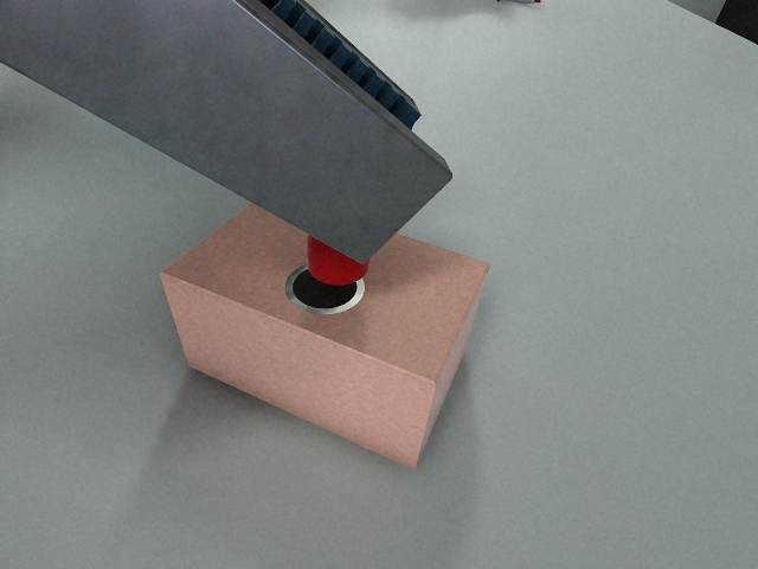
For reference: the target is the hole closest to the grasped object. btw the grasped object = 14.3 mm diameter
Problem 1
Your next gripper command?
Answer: Shift the grasped object 3.2 mm left and 1.6 mm away from the camera. Then push it straight in.
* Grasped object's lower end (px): (338, 264)
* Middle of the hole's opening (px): (325, 286)
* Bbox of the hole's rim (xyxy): [292, 265, 357, 308]
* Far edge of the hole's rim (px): (325, 265)
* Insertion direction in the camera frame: [-0.07, 0.74, 0.66]
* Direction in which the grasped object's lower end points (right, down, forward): [-0.05, 0.73, 0.68]
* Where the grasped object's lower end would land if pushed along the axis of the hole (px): (338, 290)
